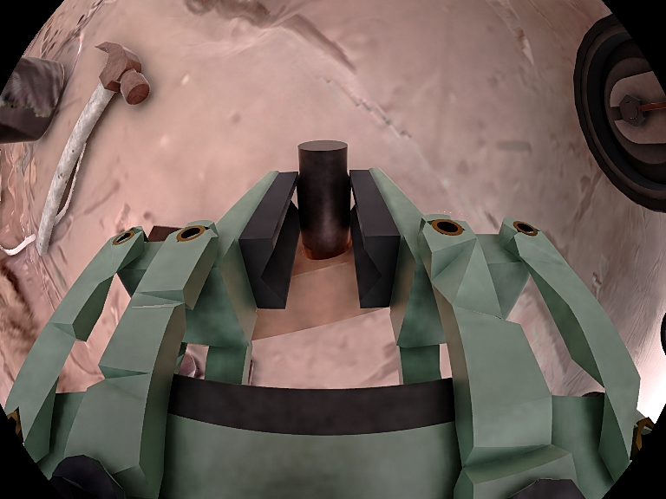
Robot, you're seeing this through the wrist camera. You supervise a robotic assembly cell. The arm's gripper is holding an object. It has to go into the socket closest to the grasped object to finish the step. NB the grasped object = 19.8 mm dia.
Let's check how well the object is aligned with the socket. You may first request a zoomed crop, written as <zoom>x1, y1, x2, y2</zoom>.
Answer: <zoom>220, 90, 410, 280</zoom>
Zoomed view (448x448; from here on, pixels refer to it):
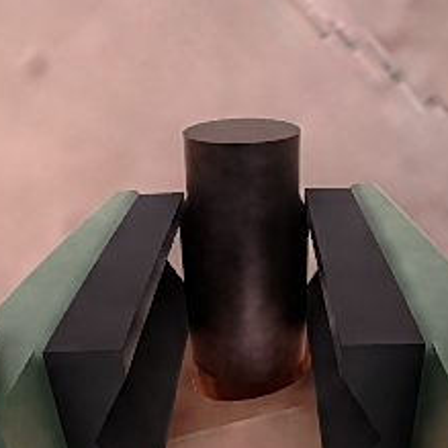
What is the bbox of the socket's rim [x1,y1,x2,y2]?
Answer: [192, 341, 311, 401]
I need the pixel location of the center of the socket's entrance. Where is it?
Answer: (251, 368)
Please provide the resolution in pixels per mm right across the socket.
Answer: 5.7
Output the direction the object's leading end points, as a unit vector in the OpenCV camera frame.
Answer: [0.01, 0.81, 0.59]
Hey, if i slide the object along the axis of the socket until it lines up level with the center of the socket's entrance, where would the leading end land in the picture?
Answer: (252, 367)
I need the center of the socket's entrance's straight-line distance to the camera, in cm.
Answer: 10.4 cm
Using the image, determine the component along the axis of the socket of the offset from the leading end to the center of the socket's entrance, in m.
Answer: 0.0037 m
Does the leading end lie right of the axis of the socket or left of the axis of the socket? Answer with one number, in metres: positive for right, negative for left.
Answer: +0.0001
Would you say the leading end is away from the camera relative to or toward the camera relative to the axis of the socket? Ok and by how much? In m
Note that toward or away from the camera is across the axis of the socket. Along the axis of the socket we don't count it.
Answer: Away, 0.0006 m
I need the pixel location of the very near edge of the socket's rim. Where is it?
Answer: (258, 397)
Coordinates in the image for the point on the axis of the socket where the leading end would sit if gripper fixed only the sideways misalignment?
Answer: (247, 350)
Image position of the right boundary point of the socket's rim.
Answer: (310, 354)
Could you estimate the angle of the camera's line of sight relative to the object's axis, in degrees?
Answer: 56°
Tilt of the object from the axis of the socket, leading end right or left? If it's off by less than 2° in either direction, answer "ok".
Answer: Left
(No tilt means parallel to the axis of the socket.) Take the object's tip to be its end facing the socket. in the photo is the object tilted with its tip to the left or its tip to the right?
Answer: left
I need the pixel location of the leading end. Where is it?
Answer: (247, 348)
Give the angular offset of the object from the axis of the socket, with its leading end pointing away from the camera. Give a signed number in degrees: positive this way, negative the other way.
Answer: +10
